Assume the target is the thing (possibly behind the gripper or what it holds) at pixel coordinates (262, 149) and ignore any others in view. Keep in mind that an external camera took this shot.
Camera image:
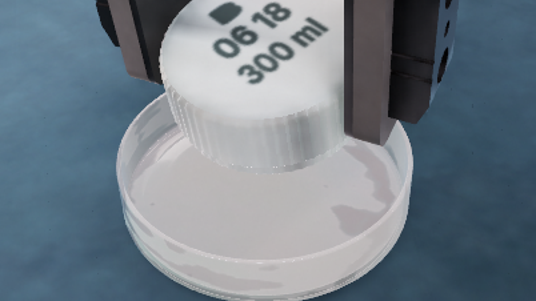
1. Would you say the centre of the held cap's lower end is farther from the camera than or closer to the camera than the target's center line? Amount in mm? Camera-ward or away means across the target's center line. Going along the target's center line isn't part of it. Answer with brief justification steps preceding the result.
Lower end at [272, 97], target at [262, 149]
Gap along the axis ≈ 8.6 mm
Pushed straight in, it lands at [273, 129]
Its miss has a component of 19.8 px farther from the camera
Scale that way ≈ 3.14 px/mm
Offset = 19.8 / 3.14 = 6.3 mm
So: 6.3 mm farther
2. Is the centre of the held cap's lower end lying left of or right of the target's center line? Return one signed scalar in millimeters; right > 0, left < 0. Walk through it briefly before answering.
Lower end at [272, 97], target at [262, 149]
Gap along the axis ≈ 8.6 mm
Pushed straight in, it lands at [273, 129]
Its miss has a component of 11.6 px right
Scale that way ≈ 4.82 px/mm
Offset = 11.6 / 4.82 = 2.4 mm
So: 2.4
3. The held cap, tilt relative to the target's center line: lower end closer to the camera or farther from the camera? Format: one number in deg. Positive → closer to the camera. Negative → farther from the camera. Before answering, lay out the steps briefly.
Lower end at [272, 97]
10 mm back along its center line: [266, 64]
If it were straight, that would be at [271, 57]
The difference has a component of 5.6 px closer to the camera
At about 2.91 px/mm, that's 5.6 / 2.91 = 1.9 mm
Its back end leans asin(1.9 / 10) = 11° that way, so its lower end points farther from the camera
So: -11
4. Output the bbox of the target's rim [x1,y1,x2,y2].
[120, 68, 408, 258]
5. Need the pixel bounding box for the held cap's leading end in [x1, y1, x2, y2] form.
[179, 30, 369, 175]
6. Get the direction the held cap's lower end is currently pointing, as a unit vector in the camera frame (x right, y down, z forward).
[0.16, 0.67, 0.72]
